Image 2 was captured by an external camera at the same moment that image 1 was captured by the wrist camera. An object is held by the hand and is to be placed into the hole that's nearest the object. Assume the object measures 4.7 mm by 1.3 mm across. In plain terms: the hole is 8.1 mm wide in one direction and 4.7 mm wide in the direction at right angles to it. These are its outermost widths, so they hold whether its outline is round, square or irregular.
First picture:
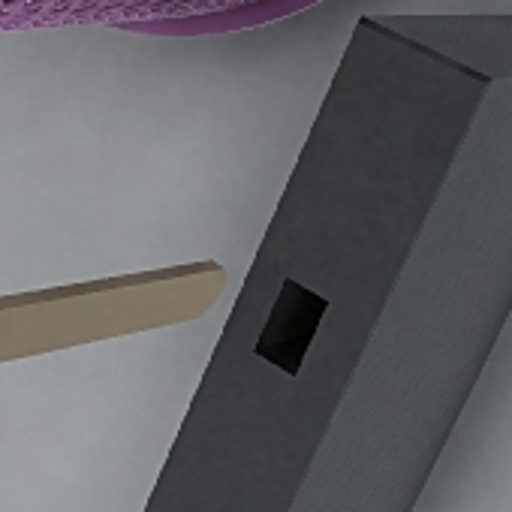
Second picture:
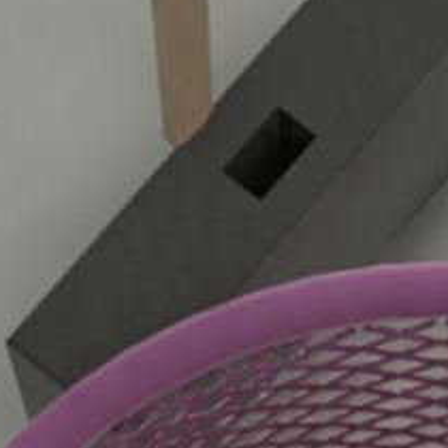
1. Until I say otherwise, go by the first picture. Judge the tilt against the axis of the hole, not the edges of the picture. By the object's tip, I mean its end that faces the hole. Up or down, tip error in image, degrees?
Down 1.9°

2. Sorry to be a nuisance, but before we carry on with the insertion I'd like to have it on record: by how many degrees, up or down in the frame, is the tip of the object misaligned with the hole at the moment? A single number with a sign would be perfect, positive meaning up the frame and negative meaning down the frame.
-1.9°

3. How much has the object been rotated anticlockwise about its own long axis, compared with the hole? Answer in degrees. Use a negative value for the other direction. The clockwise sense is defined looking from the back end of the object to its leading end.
-3.6

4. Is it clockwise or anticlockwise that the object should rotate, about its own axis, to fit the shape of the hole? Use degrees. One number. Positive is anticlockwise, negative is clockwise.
3.6

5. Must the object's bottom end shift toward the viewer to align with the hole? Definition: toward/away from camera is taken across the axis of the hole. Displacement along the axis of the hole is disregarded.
No

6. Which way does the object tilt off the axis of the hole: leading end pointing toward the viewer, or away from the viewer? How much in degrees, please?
0.7° toward
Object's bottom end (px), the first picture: [214, 287]
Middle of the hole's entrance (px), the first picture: [290, 327]
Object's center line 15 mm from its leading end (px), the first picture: [115, 307]
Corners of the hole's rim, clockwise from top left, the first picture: [286, 277], [329, 301], [294, 377], [253, 351]
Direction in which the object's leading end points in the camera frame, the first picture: [0.60, -0.04, 0.80]
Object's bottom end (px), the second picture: [188, 128]
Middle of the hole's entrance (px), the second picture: [269, 153]
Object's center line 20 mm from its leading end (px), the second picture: [183, 56]
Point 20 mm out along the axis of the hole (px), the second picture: [265, 81]
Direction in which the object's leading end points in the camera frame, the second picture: [0.05, 0.21, 0.98]
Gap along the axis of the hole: 24.4 mm
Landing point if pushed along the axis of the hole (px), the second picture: [198, 213]
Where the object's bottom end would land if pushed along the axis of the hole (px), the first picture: [339, 253]

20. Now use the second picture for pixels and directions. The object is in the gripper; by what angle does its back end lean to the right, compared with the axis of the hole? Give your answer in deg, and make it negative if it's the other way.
0.7
